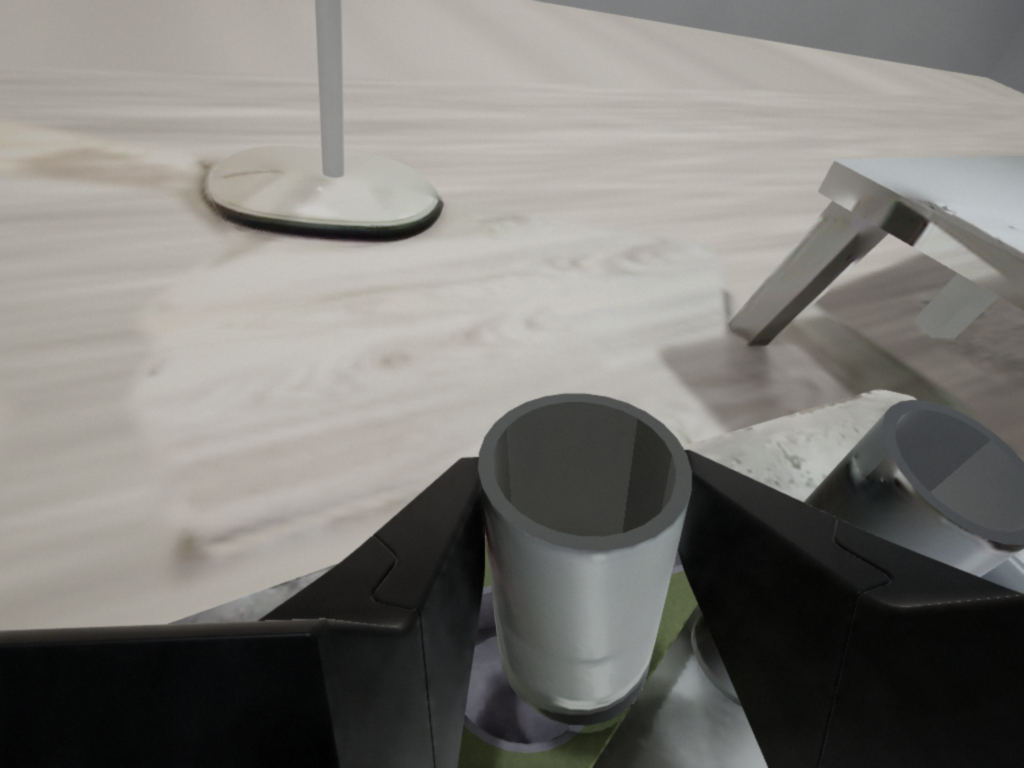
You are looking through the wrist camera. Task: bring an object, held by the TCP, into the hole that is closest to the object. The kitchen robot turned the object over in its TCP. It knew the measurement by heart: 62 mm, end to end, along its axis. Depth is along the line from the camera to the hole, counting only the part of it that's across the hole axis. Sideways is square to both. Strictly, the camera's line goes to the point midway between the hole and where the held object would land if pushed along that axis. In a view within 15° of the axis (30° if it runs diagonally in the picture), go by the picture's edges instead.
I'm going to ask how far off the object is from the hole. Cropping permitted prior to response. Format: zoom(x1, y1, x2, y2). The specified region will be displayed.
zoom(410, 308, 870, 768)
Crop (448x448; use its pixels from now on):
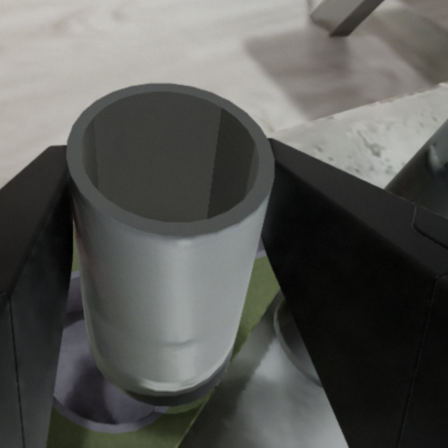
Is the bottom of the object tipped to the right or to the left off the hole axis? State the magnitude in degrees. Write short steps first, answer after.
Bottom at (158, 330)
50 mm back along its center line: (165, 196)
If it were straight, that would be at (224, 207)
The difference has a component of 57.9 px to the left
At about 5.78 px/mm, that's 57.9 / 5.78 = 10.0 mm
Its upper end leans asin(10.0 / 50) = 12° that way, so its bottom points to the right
So: Right, 12°
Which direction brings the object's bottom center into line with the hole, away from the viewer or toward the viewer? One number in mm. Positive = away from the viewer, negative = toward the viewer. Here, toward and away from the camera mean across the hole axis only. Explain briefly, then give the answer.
Bottom at (158, 330), hole at (105, 342)
Gap along the axis ≈ 8.1 mm
Pushed straight in, it lands at (150, 344)
Its miss has a component of 21.3 px away from the viewer
Scale that way ≈ 3.98 px/mm
Offset = 21.3 / 3.98 = 5.4 mm
So: -5.4
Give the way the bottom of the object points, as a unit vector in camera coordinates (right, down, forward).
[0.04, 0.76, 0.65]
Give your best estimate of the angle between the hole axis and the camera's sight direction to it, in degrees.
25°
